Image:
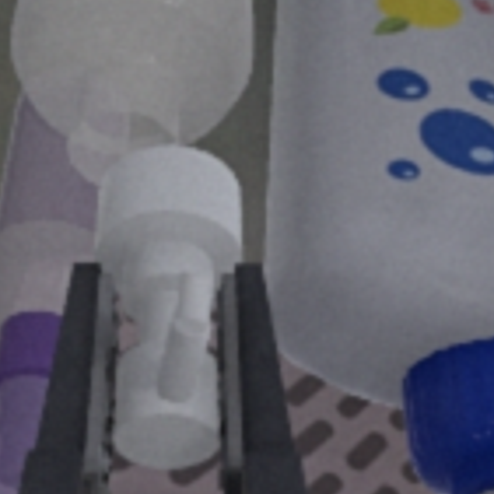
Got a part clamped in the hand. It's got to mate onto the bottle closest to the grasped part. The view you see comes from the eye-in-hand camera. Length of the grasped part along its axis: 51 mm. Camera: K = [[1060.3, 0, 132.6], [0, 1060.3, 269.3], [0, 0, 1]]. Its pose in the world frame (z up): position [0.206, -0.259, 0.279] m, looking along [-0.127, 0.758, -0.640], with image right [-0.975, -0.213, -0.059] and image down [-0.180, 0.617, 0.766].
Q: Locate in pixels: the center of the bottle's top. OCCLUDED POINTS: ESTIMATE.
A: (127, 100)

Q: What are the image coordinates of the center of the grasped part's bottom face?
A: (169, 195)

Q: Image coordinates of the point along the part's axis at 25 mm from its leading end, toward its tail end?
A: (169, 302)

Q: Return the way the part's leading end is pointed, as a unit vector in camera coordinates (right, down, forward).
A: [0.02, -0.74, 0.67]

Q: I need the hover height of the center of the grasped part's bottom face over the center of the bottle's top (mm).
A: 14.6

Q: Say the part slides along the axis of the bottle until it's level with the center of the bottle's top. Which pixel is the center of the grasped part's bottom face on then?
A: (172, 138)

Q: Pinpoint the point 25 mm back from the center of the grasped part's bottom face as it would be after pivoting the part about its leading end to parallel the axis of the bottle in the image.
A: (163, 305)

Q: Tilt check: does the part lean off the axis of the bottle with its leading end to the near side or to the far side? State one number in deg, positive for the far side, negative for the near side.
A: 2

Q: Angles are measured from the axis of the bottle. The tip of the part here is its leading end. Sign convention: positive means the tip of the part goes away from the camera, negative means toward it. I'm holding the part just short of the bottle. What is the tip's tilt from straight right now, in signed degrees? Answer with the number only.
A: 2

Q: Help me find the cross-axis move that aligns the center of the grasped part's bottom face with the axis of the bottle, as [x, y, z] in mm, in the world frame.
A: [10.0, -6.9, 0.0]

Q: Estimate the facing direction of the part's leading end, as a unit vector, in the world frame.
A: [0.03, 0.04, -1.00]

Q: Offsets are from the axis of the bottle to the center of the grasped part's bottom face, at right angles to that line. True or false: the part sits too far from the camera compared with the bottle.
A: True

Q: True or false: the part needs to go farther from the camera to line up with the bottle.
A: False

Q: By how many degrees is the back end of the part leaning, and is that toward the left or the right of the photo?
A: 2°, toward the right.

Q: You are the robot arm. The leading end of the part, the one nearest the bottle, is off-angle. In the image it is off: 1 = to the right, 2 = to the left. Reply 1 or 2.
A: 2

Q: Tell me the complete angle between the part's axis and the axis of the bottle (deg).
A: 3
